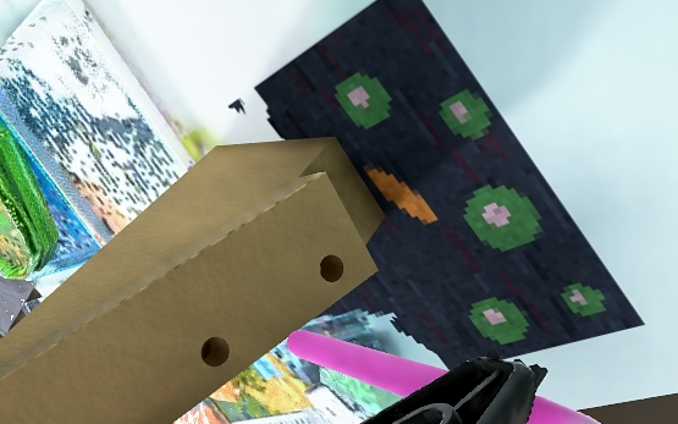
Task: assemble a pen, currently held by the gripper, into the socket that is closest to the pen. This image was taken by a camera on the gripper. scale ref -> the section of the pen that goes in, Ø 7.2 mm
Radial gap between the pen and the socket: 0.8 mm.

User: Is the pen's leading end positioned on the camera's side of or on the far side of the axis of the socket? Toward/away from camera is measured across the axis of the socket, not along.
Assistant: Far side

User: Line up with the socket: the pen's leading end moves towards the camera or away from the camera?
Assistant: Towards

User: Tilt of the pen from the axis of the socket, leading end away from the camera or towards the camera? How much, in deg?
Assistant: 4° away

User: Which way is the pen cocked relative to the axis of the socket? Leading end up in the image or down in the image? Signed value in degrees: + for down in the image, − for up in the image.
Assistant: -3

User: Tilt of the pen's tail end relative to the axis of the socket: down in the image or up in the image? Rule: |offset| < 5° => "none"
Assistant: none
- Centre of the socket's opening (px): x=215, y=351
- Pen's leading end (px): x=297, y=342
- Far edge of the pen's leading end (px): x=308, y=344
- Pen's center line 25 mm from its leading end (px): x=335, y=354
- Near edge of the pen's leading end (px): x=286, y=339
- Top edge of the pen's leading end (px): x=300, y=330
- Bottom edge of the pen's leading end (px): x=294, y=354
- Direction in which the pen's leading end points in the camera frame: [-0.39, 0.04, 0.92]
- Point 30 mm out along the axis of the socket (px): x=255, y=361
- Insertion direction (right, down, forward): [-0.47, 0.08, 0.88]
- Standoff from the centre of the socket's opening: 31.1 mm
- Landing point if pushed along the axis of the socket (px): x=251, y=334
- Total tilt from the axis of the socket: 5°
